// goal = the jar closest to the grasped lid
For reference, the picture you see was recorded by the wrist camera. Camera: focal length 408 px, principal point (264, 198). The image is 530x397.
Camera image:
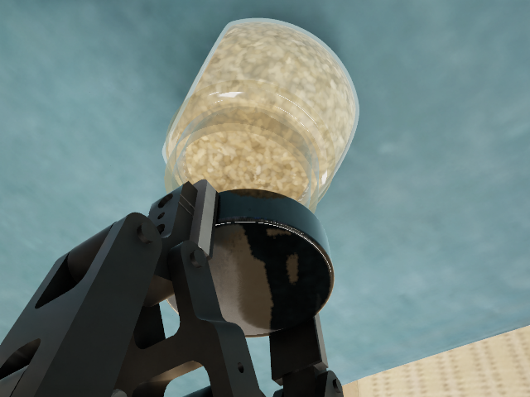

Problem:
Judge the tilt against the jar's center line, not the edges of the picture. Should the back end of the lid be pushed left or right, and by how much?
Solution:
Left, 7°
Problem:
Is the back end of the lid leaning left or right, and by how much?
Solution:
Right, 7°
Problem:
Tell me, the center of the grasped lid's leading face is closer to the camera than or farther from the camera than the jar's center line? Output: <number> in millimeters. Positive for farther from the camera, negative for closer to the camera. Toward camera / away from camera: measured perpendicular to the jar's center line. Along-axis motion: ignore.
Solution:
24
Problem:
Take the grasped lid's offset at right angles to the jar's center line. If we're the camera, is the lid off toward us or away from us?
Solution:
away from us
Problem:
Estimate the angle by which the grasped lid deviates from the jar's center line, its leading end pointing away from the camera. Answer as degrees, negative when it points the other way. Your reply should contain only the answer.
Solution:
2
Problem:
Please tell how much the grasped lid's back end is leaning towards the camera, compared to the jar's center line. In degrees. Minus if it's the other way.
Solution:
2
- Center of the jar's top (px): (240, 193)
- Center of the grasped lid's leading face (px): (248, 252)
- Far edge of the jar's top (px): (228, 247)
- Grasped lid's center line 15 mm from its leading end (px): (247, 279)
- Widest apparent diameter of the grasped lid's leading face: 160 px
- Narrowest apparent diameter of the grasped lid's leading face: 115 px
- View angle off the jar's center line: 38°
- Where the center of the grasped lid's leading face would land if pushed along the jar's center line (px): (251, 240)
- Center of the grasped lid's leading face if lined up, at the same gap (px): (237, 205)
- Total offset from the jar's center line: 25 mm
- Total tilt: 8°
